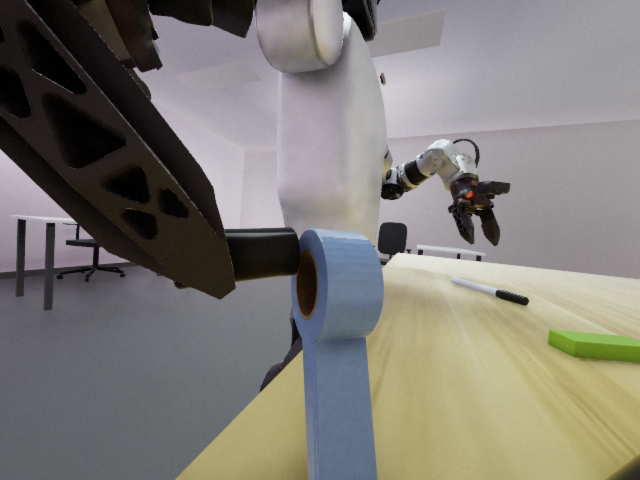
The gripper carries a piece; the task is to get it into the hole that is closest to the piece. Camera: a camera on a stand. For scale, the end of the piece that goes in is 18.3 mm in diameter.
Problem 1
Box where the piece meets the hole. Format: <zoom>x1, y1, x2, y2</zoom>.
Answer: <zoom>180, 150, 380, 350</zoom>
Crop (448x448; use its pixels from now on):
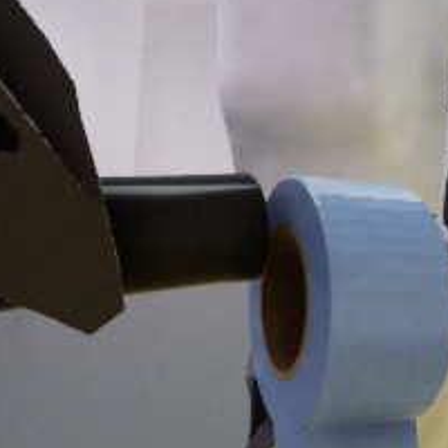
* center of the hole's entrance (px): [281, 299]

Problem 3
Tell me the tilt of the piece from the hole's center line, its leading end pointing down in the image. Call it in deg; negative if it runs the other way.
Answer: -7

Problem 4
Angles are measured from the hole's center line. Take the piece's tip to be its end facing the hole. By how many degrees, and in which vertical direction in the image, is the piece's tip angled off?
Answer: 7° up
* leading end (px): [253, 226]

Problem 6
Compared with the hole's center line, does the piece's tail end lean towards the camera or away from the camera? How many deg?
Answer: towards, 1 degree

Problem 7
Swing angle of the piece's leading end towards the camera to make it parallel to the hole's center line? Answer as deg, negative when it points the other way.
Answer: +1

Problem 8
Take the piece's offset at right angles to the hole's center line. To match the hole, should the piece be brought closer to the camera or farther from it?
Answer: Closer
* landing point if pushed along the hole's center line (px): [267, 226]
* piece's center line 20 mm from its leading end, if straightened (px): [128, 220]
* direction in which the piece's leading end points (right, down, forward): [0.91, -0.05, 0.41]
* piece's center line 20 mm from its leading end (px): [128, 235]
